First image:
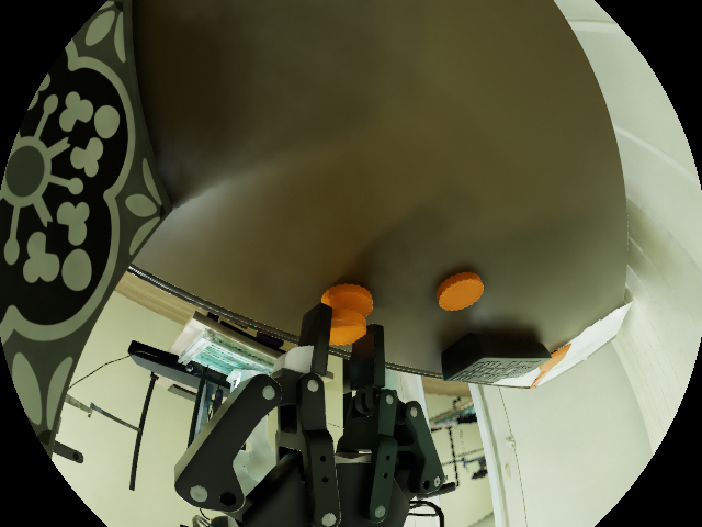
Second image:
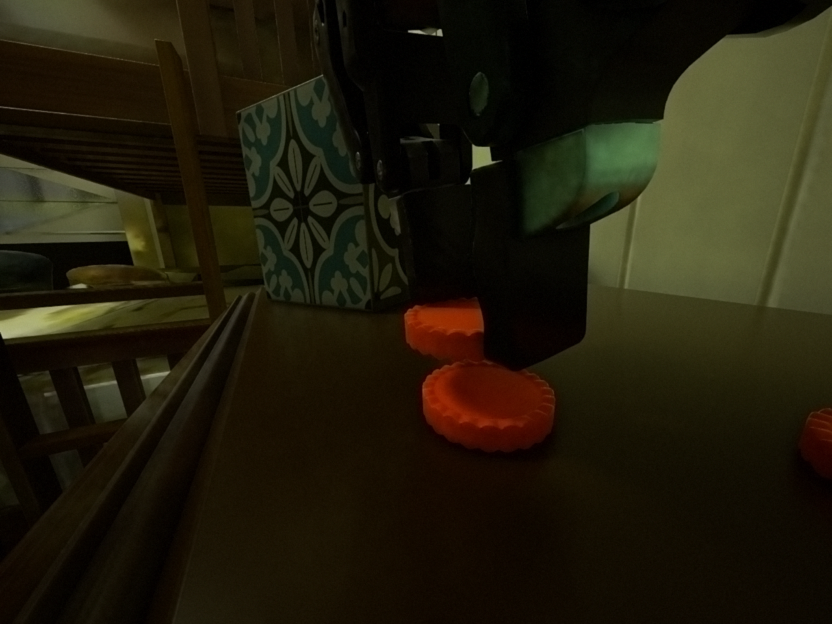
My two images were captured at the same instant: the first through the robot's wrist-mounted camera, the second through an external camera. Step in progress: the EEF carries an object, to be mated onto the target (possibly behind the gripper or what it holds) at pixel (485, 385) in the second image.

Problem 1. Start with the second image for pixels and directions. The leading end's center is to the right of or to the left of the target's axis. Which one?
Left
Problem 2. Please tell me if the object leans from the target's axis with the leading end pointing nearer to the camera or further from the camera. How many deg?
1° further
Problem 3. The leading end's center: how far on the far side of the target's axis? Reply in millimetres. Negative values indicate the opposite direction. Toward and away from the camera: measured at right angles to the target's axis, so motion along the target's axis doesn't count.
3
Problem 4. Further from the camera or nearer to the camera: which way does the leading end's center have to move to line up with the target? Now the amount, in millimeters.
3 mm nearer
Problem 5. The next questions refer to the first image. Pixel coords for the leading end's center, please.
(338, 323)
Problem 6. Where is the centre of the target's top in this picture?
(347, 308)
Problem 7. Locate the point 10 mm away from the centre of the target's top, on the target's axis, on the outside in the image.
(347, 322)
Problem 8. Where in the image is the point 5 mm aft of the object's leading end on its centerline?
(338, 330)
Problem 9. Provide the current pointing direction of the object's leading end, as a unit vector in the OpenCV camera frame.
[-0.03, -0.70, 0.71]
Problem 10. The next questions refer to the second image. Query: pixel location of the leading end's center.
(468, 336)
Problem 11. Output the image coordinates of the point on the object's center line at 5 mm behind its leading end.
(467, 317)
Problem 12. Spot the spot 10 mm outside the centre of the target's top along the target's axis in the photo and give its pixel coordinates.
(486, 348)
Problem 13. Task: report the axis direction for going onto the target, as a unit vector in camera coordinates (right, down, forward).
[0.04, 0.97, 0.25]
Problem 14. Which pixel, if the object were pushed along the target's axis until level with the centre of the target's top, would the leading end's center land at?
(467, 378)
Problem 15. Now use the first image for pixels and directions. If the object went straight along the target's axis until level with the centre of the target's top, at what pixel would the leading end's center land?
(338, 306)
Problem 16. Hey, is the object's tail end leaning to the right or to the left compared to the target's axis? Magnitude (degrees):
0°
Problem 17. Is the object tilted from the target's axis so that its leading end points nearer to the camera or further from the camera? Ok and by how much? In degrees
1° nearer
